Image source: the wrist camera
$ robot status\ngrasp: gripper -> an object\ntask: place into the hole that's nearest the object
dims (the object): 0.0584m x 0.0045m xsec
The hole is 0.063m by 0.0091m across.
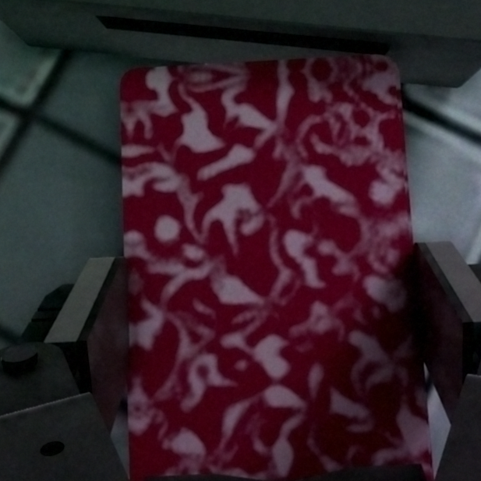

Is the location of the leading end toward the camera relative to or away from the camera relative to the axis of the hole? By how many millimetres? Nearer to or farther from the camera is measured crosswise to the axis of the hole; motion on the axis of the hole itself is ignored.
Toward, 1.9 mm

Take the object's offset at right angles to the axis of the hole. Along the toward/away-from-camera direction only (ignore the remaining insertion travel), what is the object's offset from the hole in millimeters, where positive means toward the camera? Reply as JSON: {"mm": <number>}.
{"mm": 1.9}

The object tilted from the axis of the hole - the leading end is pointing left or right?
Left

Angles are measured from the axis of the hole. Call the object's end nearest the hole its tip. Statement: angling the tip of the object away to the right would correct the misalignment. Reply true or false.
true

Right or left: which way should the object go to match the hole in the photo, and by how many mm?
Left, 4.0 mm

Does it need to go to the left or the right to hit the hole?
left
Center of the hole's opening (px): [243, 35]
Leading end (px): [259, 62]
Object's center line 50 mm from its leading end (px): [271, 305]
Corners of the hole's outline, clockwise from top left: [94, 15], [392, 44], [386, 55], [103, 28]
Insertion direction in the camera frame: [0.10, -0.98, 0.18]
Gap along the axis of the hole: 6.1 mm
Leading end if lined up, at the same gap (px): [240, 63]
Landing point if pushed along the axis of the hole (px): [262, 35]
